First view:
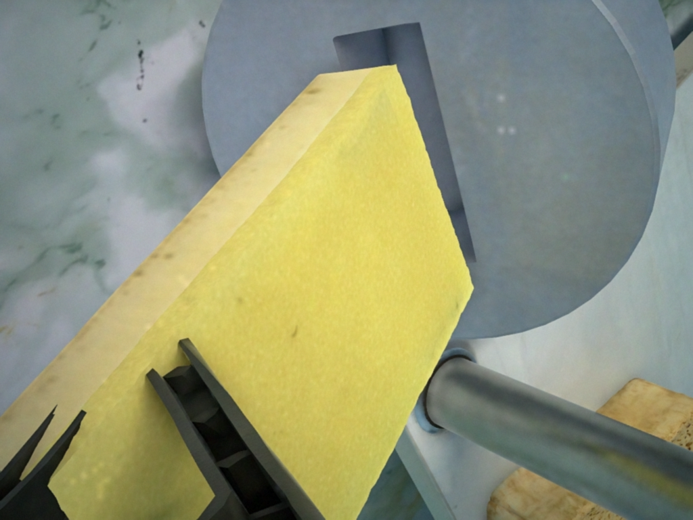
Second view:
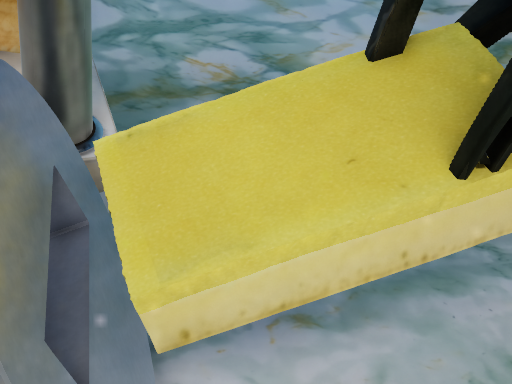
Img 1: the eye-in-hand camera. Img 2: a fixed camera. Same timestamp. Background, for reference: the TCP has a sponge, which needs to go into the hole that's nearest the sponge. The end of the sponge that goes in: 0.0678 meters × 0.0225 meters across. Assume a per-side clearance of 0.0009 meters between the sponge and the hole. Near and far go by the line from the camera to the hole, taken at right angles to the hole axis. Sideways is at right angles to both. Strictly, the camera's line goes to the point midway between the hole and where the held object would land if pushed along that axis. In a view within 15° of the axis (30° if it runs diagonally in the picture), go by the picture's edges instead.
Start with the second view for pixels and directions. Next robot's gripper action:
Tilt the sponge's back end 10 deg toward the viewer, pivoting on its leading end. Move the sponge 3.7 mm toward the bottom of the picture and 2.5 mm away from the viewer. Then guide it straight in.
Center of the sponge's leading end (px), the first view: (402, 185)
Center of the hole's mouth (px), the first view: (408, 155)
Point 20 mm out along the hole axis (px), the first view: (381, 192)
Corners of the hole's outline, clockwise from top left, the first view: (331, 35), (420, 21), (477, 262), (397, 263)
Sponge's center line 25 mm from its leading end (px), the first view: (357, 251)
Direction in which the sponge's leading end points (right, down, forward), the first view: [0.45, -0.65, 0.60]
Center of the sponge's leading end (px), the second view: (119, 240)
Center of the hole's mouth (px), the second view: (69, 272)
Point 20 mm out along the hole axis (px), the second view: (138, 248)
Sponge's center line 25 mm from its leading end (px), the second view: (208, 210)
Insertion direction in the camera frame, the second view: [-0.94, 0.33, 0.09]
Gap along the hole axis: 16.4 mm
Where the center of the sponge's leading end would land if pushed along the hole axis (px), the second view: (62, 260)
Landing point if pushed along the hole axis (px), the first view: (423, 155)
